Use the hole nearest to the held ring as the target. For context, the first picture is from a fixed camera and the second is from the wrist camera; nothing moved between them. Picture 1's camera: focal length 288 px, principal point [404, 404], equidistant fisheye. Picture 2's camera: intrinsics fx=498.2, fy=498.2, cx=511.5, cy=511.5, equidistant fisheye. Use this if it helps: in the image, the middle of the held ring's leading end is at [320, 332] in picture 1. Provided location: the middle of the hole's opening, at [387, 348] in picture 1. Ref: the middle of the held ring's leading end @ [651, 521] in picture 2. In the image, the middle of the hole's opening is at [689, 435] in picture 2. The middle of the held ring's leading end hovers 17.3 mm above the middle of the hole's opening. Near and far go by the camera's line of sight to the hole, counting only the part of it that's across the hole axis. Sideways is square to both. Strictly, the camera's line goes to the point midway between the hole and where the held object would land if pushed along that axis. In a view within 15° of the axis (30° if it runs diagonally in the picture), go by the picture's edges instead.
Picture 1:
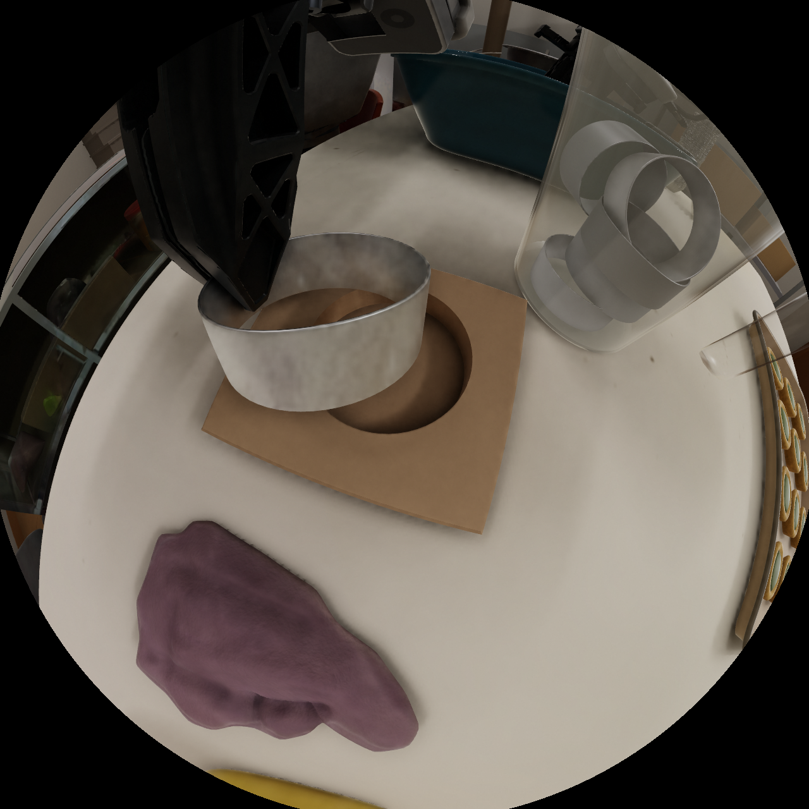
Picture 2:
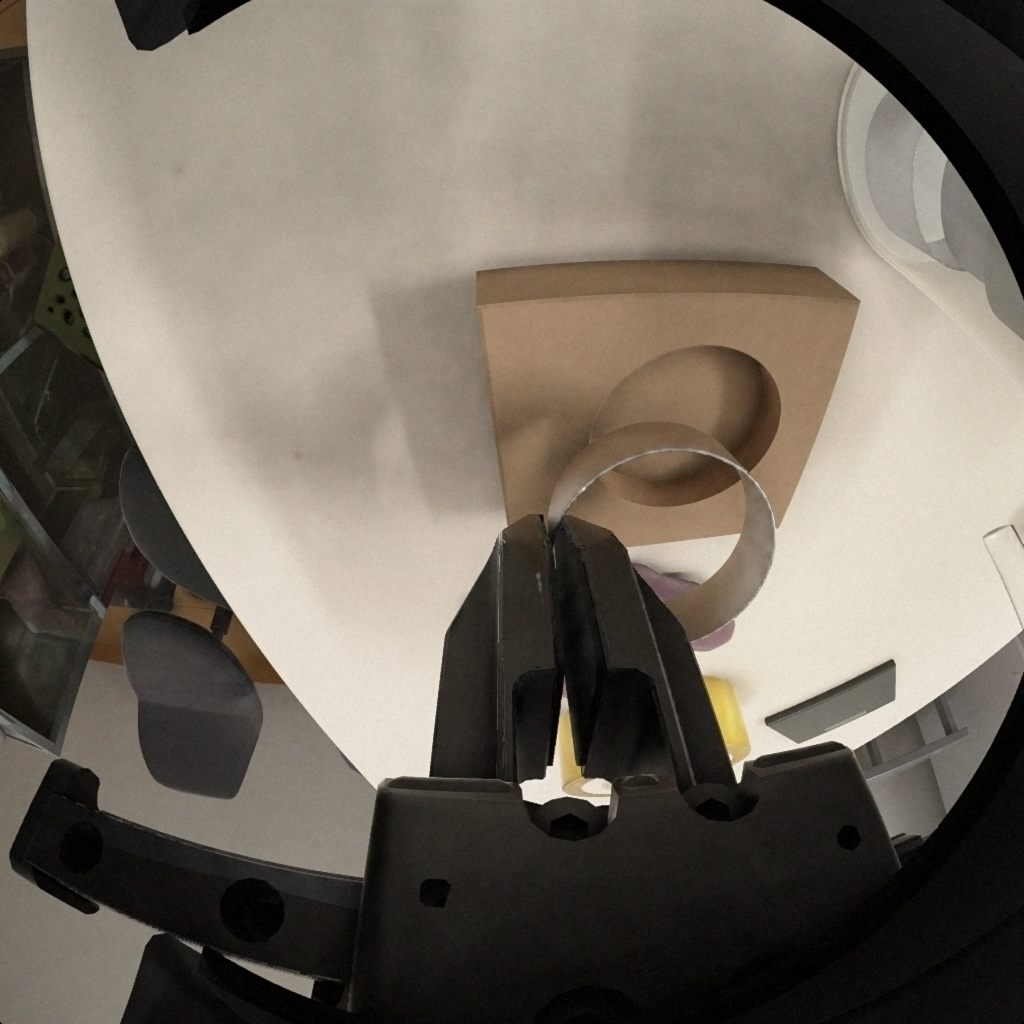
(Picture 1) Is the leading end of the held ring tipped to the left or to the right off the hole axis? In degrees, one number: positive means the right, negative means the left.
-7

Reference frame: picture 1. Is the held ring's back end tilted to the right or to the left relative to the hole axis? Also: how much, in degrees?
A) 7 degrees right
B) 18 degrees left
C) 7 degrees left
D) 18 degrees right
A

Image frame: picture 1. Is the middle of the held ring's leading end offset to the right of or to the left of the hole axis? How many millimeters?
16.4 mm left

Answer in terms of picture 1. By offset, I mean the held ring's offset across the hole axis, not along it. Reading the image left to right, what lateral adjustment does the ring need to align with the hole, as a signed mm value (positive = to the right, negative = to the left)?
+16.4 mm

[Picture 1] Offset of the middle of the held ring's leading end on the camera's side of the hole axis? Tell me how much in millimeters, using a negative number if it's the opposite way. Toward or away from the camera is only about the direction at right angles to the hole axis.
+1.5

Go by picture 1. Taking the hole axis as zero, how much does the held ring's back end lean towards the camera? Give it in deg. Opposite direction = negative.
-21

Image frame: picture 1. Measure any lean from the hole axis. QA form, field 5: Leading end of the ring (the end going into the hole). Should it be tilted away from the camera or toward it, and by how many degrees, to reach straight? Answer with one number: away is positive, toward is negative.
21°
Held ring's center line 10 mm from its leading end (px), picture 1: [315, 295]
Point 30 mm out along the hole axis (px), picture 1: [386, 277]
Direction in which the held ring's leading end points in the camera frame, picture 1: [-0.07, 0.64, 0.76]
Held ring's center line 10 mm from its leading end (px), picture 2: [659, 543]
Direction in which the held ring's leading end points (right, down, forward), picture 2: [0.06, -0.44, 0.89]
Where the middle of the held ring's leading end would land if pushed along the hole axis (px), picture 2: [634, 470]
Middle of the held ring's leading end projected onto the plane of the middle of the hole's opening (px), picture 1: [333, 364]

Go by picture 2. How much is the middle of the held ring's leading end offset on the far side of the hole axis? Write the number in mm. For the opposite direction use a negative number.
+3.7
